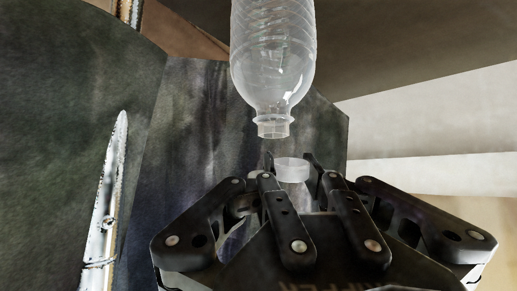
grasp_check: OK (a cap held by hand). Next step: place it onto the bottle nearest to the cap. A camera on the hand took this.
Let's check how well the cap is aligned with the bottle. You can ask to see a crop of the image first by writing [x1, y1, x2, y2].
[250, 90, 350, 190]
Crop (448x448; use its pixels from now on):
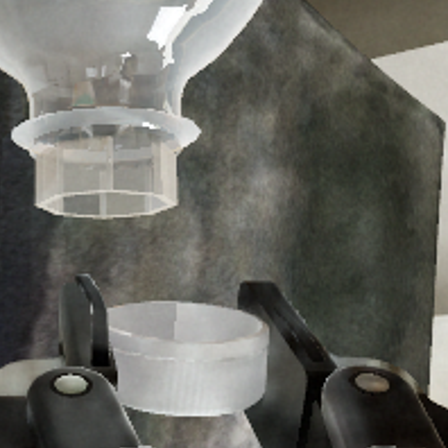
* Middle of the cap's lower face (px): [181, 320]
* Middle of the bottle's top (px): [106, 205]
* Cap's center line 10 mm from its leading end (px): [178, 377]
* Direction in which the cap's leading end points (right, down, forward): [0.02, -0.99, -0.16]
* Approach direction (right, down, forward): [0.00, -0.99, 0.16]
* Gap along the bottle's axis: 19 mm
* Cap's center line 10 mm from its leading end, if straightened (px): [182, 380]
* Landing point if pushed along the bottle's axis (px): [178, 210]

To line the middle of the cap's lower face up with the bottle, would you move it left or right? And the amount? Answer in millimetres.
Left, 12 mm

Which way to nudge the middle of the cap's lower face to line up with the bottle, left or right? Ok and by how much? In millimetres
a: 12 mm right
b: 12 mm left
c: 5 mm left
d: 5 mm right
b

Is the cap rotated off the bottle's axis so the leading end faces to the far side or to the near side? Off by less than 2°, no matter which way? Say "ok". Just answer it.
Near side

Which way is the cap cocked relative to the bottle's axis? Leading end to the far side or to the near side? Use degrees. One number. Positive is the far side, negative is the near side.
-18

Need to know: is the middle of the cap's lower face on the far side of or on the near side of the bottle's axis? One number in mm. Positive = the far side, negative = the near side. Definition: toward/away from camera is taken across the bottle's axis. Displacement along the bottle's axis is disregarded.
+6

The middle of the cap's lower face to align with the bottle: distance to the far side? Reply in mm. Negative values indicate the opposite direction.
-6
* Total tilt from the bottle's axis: 19°
